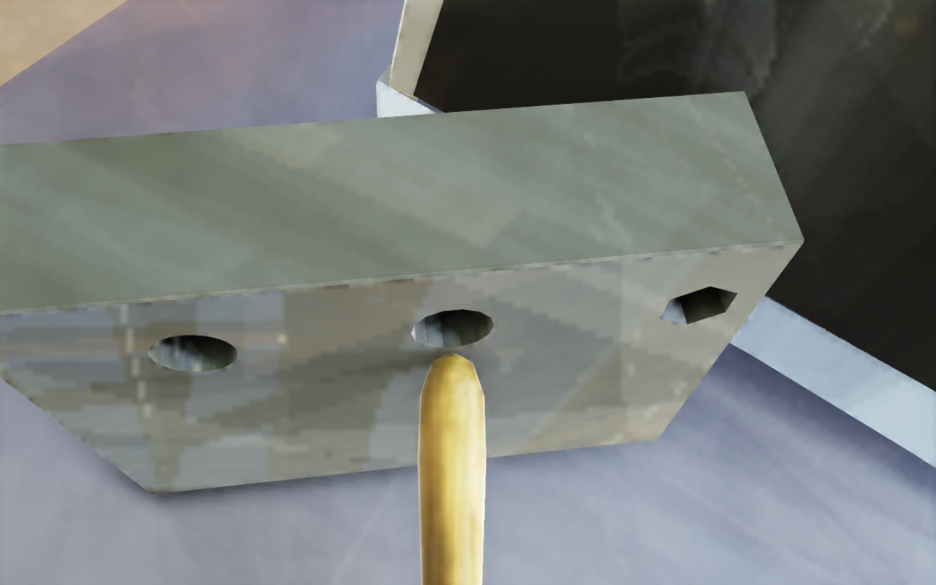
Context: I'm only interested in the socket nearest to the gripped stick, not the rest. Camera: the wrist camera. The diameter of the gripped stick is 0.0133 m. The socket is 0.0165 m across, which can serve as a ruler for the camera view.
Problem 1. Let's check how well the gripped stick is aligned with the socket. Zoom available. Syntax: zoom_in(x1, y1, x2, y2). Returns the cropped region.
zoom_in(270, 175, 680, 585)
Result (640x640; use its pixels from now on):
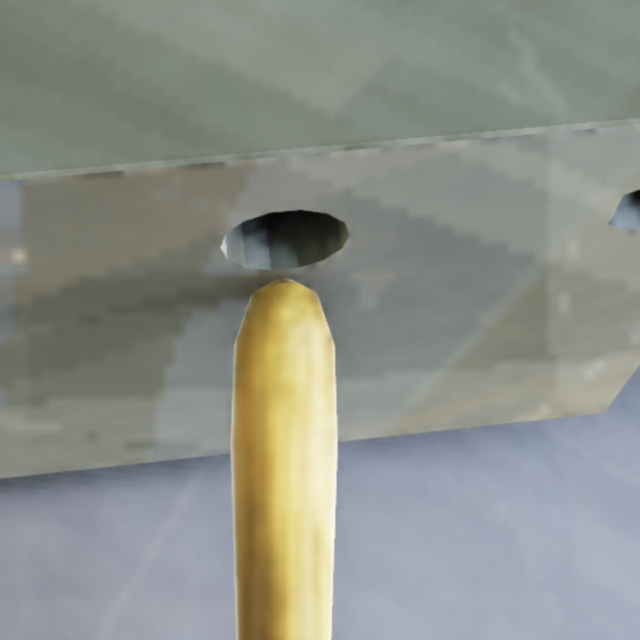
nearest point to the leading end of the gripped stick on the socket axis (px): (286, 249)
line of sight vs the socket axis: 63°
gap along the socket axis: 1.2 mm

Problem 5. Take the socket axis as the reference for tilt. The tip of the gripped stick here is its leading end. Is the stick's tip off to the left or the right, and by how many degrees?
The right, 6°

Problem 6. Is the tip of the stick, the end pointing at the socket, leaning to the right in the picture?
Yes

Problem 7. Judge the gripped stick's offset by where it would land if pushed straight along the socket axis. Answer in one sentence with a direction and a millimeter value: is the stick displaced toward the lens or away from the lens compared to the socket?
It is displaced 10.1 mm away from the lens.
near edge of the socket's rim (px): (281, 211)
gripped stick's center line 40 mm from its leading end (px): (283, 593)
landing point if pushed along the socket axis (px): (283, 275)
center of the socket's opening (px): (285, 241)
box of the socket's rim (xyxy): [220, 210, 349, 270]
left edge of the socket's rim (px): (220, 249)
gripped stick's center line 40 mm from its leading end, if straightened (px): (321, 591)
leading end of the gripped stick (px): (284, 283)
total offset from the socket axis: 10.2 mm
